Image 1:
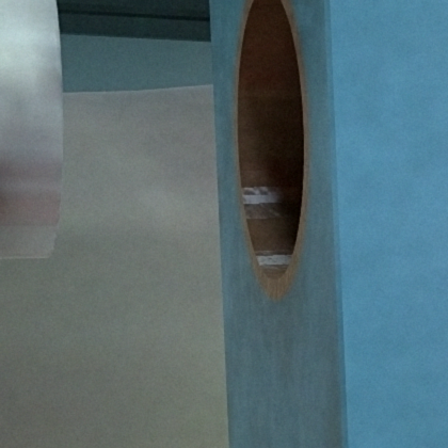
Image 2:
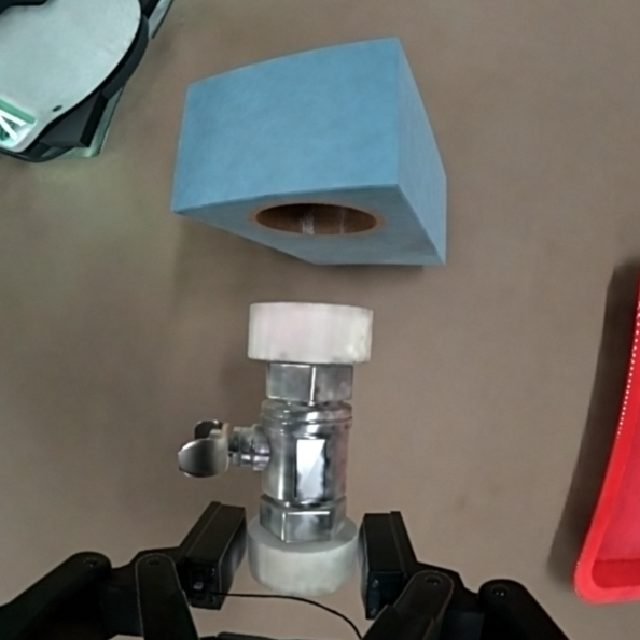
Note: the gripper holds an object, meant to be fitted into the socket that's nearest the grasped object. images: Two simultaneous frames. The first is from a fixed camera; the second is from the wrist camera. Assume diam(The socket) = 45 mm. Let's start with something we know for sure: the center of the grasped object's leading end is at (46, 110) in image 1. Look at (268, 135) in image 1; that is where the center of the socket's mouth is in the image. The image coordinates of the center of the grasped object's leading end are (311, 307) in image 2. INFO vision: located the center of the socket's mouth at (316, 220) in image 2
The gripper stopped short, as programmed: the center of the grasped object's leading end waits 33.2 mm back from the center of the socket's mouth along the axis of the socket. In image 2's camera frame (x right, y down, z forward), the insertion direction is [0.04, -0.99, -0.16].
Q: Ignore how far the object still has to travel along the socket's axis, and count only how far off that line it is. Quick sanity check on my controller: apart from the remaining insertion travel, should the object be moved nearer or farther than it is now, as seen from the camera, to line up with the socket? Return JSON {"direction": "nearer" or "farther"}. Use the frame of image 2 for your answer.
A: {"direction": "farther"}
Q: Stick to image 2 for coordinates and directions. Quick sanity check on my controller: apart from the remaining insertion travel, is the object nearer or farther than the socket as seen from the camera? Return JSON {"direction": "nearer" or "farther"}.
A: {"direction": "nearer"}
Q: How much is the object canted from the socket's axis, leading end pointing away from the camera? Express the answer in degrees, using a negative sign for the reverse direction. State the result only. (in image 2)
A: 1
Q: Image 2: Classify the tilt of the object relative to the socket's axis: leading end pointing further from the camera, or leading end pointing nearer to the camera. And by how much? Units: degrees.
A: Further, 1°
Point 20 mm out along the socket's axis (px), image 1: (137, 136)
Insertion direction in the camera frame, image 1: [0.93, -0.05, 0.37]
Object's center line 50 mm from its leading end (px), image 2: (305, 444)
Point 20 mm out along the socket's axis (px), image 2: (313, 272)
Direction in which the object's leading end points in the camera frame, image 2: [0.05, -0.99, -0.14]
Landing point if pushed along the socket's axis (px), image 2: (315, 217)
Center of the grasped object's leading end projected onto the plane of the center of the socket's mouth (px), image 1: (269, 108)
